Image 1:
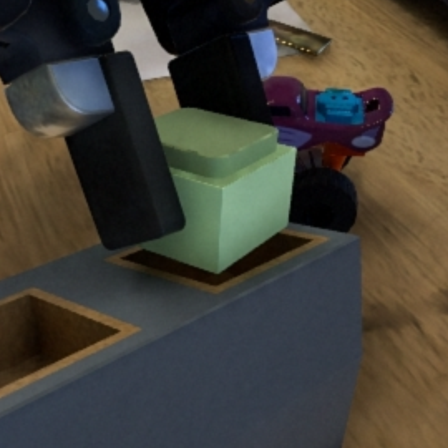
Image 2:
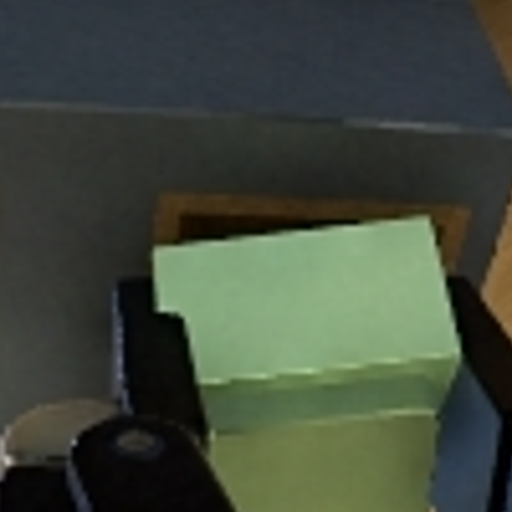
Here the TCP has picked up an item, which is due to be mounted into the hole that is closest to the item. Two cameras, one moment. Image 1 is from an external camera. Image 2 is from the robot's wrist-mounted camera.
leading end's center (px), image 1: (196, 230)
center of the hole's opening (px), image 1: (215, 249)
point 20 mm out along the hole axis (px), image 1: (207, 164)
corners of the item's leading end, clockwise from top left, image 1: (100, 234), (180, 193), (288, 225), (217, 275)
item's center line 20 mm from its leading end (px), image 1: (200, 146)
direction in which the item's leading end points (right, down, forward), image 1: [-0.05, 0.86, 0.52]
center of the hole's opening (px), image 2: (293, 320)
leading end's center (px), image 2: (294, 314)
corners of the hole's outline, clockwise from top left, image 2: (180, 211), (445, 225), (389, 413), (151, 406)
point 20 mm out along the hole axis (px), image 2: (314, 436)
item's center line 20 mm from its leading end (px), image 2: (315, 456)
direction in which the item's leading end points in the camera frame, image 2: [0.01, -0.77, 0.64]
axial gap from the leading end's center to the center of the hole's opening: 0.0043 m
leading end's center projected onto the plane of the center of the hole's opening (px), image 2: (290, 291)
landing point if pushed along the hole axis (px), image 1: (198, 247)

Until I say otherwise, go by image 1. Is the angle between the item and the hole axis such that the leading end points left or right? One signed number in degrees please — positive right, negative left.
-8

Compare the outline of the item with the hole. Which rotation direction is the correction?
Clockwise

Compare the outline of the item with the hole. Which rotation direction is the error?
Counterclockwise

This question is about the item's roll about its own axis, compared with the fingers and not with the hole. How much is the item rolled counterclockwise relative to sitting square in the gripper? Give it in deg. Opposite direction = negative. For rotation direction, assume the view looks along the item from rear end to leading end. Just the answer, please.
9

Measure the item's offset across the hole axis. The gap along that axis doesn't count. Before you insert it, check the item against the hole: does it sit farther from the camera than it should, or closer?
Farther

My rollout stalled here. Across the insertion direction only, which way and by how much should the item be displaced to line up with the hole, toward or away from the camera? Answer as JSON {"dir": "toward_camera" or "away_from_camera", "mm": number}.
{"dir": "toward_camera", "mm": 2.6}

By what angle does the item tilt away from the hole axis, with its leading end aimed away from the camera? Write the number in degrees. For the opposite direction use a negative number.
7

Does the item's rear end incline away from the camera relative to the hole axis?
no

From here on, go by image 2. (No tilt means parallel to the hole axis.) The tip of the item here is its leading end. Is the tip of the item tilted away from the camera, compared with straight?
No

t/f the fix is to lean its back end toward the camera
true

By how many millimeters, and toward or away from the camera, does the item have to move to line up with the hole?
4.8 mm away from the camera.

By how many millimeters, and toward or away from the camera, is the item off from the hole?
4.8 mm toward the camera.
